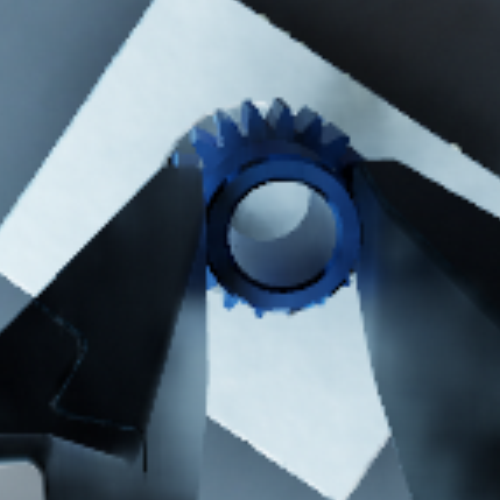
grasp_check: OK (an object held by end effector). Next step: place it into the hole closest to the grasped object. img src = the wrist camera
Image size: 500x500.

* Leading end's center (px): (264, 195)
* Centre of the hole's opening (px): (251, 201)
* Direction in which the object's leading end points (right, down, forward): [-0.03, -0.15, 0.99]
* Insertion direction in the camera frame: [0.03, -0.01, 1.00]
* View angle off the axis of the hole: 3.4 degrees
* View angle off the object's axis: 12.0 degrees

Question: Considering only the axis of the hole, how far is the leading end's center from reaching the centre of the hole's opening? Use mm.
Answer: Hard to tell when looking along the axis: roughly 13 to 28 mm. A look from the side would help.
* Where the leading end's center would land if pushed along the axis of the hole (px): (261, 189)

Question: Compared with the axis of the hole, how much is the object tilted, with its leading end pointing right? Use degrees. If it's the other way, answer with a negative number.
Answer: -3.2

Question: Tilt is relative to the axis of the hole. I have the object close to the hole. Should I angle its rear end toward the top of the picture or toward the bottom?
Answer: Top

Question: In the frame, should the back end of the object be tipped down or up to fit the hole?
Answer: up

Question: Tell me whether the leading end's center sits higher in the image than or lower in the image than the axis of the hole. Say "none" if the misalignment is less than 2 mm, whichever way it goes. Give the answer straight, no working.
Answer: none

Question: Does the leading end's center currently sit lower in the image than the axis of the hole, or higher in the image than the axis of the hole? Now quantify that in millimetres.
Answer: 1 mm higher
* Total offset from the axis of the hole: 2 mm
